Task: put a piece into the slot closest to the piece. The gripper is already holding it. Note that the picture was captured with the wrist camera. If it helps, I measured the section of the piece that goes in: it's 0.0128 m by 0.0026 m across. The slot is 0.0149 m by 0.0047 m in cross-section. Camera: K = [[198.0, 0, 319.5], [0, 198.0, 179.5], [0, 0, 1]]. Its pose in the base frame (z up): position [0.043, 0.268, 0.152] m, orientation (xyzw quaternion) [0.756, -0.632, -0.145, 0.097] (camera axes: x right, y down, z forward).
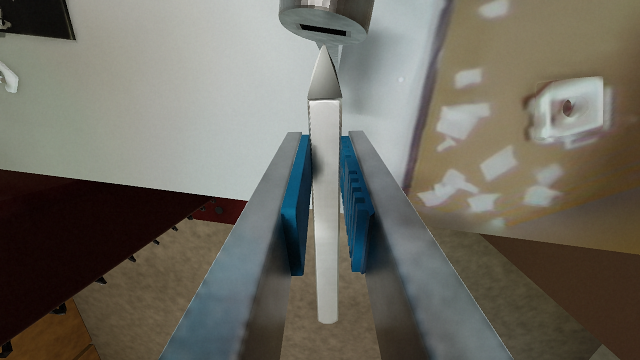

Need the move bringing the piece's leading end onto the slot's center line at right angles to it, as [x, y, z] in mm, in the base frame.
[0.0, 0.8, 0.0]
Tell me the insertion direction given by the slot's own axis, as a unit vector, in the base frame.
[1.00, 0.00, 0.00]
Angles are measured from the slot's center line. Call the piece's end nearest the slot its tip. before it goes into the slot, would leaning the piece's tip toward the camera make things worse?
yes
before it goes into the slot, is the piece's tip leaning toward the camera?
yes
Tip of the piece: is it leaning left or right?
Left.
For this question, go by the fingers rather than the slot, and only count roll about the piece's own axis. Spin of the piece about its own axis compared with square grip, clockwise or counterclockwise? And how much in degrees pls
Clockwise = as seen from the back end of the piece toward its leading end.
Clockwise, 1 degree
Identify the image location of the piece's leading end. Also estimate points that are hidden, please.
[323, 42]
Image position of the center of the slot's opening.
[323, 30]
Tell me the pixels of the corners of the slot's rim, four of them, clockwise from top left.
[299, 23], [346, 30], [346, 36], [302, 29]
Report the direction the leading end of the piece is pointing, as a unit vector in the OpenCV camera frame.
[-0.03, -0.92, -0.40]
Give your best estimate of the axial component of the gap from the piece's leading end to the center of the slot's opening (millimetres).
3.2 mm
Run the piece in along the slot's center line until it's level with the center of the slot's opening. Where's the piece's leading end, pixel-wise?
[325, 30]
